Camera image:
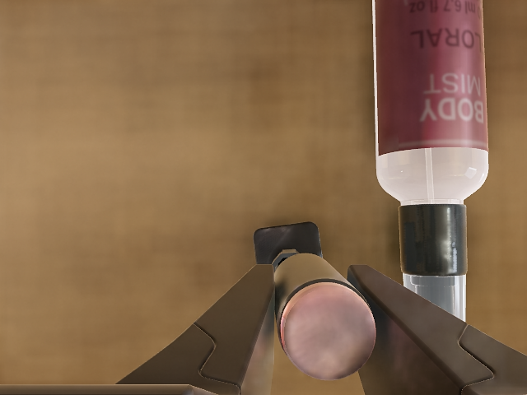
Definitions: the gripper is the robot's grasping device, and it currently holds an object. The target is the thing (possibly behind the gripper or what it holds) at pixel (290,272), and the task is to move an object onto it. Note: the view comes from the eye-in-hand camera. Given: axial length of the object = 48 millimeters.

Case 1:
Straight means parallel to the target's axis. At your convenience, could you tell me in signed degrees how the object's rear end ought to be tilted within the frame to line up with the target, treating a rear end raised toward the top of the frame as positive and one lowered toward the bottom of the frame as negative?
+3°
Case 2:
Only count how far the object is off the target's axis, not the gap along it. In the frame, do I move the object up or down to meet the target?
up
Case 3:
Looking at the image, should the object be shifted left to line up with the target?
Yes
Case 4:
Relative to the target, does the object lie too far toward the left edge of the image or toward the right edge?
It lies too far toward the right edge.
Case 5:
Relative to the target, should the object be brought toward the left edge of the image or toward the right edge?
It should be brought toward the left edge.
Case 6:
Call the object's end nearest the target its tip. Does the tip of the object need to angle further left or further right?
Further right
